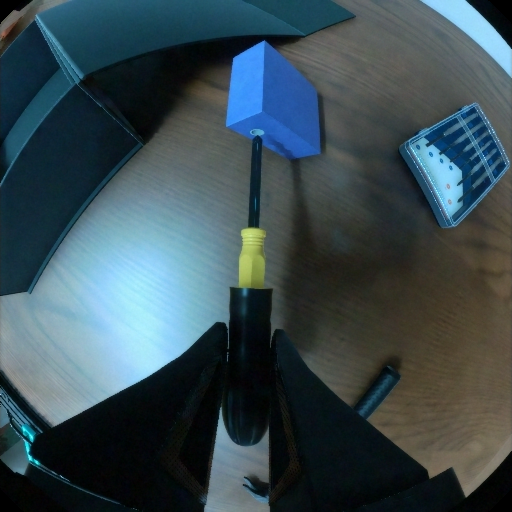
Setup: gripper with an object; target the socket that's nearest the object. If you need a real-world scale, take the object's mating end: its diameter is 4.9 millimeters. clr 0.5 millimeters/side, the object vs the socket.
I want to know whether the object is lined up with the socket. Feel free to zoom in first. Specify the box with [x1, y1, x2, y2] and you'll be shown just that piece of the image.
[200, 90, 300, 190]
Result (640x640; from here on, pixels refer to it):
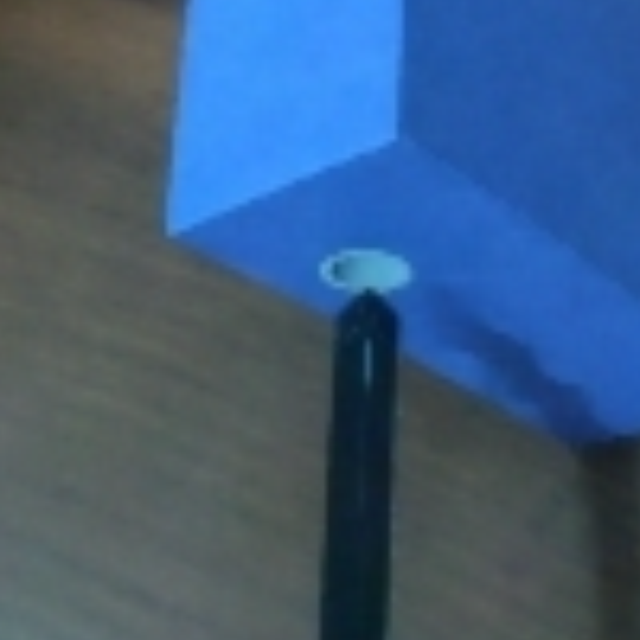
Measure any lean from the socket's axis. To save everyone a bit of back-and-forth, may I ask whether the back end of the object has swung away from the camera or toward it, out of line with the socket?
Toward
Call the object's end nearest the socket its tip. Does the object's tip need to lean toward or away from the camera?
It needs to lean toward the camera.
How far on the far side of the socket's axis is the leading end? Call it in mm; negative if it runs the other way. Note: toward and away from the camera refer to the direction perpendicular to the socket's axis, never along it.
-6.1
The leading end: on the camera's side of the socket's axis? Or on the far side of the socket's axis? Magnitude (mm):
camera's side, 6.1 mm
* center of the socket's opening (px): [365, 271]
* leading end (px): [369, 291]
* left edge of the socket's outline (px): [328, 270]
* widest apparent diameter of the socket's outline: 75 px
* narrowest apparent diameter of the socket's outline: 33 px
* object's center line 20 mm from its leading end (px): [359, 522]
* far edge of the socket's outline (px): [365, 288]
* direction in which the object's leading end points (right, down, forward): [0.04, -0.99, 0.10]
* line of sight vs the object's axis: 55°
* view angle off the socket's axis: 62°
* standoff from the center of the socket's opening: 4.9 mm
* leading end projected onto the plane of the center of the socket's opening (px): [371, 236]
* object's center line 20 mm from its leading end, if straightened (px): [359, 536]
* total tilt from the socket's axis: 8°
